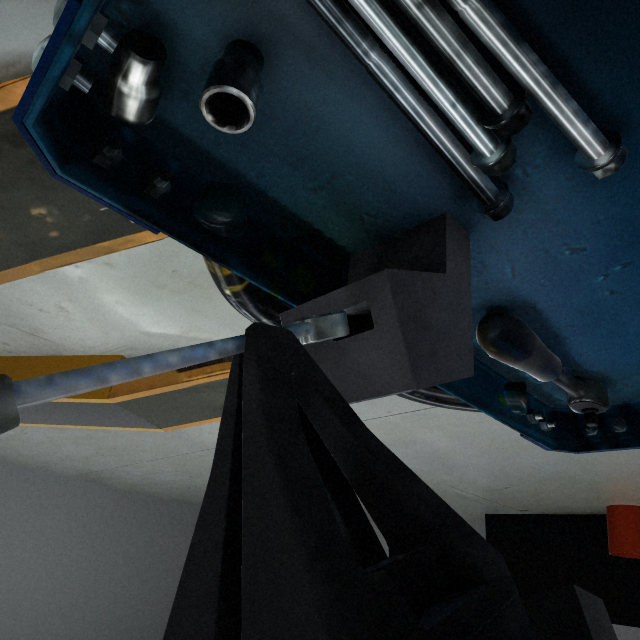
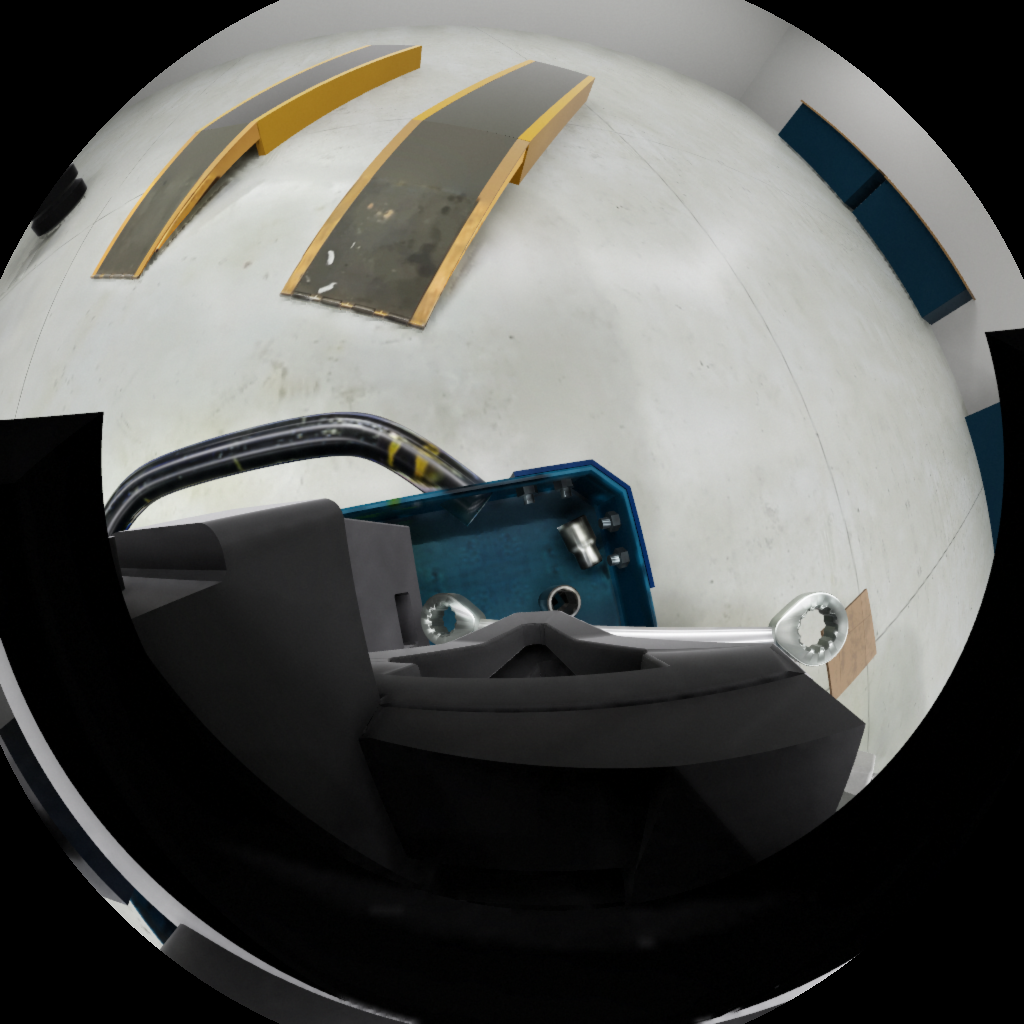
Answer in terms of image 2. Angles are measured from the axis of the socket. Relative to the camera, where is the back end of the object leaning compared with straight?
Toward the camera
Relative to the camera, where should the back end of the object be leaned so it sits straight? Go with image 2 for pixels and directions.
Away from the camera
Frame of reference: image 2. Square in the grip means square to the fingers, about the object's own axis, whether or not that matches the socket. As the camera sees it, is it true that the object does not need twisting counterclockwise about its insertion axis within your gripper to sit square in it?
No
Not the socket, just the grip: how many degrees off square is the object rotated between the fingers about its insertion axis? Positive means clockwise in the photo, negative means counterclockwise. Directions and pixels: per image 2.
20°
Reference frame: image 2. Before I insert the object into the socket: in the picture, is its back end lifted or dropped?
Dropped
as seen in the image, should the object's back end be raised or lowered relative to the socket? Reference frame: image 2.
it should be raised.
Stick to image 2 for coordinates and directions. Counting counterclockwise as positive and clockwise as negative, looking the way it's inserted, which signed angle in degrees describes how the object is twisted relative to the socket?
-8°
